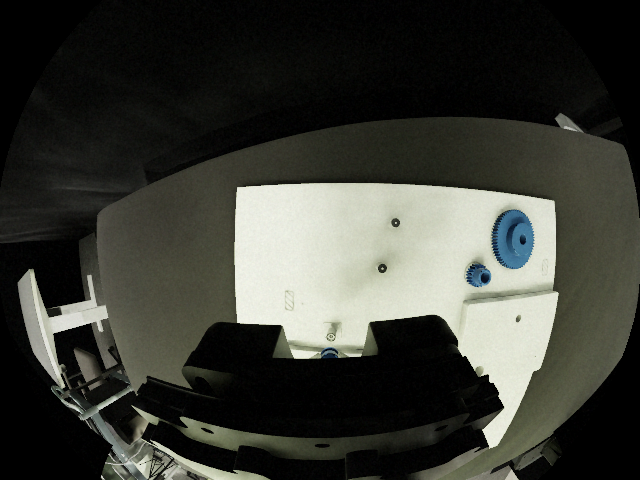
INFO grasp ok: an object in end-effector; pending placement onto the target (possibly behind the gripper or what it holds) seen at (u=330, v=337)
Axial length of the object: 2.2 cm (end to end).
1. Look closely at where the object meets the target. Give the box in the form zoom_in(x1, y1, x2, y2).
zoom_in(280, 300, 380, 400)
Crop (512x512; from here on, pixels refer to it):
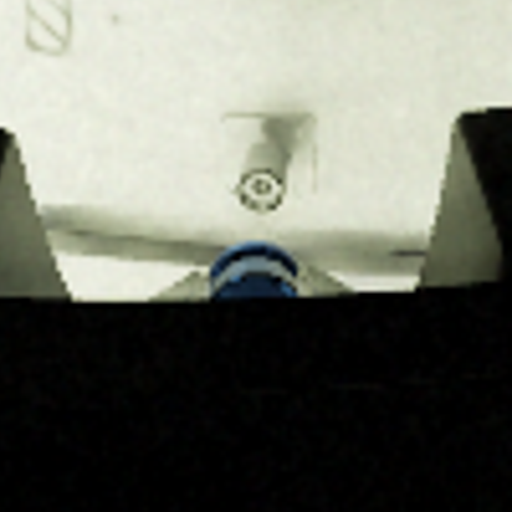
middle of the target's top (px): (260, 192)
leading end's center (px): (255, 284)
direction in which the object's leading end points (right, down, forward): [0.03, 0.19, 0.98]
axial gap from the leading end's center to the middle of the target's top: 34 mm
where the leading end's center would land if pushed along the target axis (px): (273, 193)
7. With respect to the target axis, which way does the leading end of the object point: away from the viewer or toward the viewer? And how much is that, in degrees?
Unclear from this view: somewhere between 1° away and 37° away. I'd look again from closer, or from another side.
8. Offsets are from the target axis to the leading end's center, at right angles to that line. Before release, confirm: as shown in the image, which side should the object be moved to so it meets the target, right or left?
Left
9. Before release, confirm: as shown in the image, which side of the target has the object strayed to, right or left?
Right
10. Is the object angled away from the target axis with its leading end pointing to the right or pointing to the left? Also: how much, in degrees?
Can't tell exactly from this view: somewhere between 28° left and 7° right. A closer look or another angle would help.
